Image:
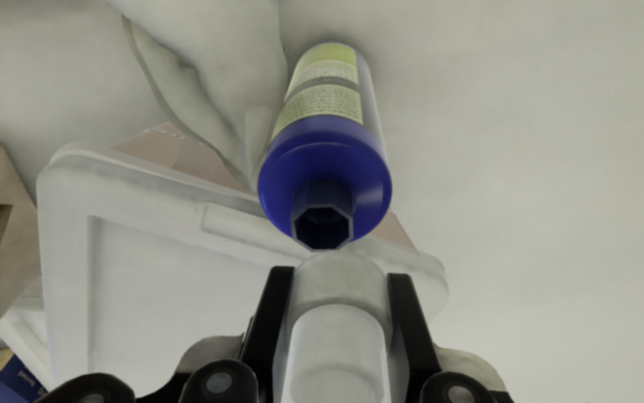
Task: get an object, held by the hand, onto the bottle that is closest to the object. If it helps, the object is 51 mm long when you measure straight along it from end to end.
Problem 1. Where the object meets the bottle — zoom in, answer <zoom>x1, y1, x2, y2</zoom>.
<zoom>170, 113, 460, 403</zoom>
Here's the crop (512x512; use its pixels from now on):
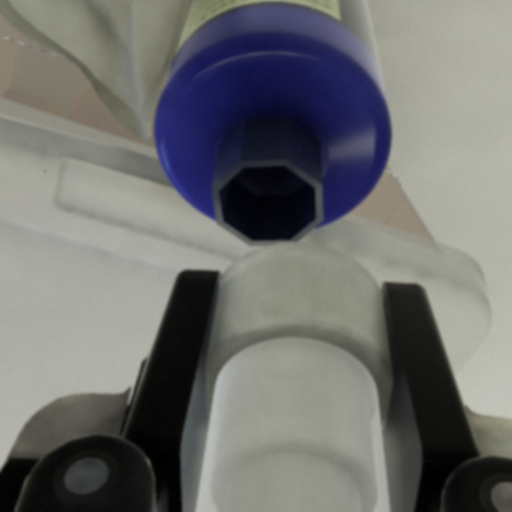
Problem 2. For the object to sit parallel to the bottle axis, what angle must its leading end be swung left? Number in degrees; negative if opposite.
+1
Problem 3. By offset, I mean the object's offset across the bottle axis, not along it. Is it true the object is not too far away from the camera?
No
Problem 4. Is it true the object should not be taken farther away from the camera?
Yes
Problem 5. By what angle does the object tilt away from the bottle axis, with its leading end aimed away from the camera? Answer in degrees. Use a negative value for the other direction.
+7
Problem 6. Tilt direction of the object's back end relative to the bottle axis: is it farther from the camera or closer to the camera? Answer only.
closer
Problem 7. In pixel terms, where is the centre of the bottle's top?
(268,205)
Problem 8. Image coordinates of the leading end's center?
(297,313)
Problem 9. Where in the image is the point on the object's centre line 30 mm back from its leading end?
(293,484)
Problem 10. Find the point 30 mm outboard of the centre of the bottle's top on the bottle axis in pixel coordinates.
(260,332)
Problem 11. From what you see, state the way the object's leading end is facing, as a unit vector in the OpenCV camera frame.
[0.06, -0.47, 0.88]
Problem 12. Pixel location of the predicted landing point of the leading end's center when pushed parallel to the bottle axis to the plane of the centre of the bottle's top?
(298,213)
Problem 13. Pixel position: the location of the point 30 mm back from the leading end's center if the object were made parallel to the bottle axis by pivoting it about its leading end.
(296,502)
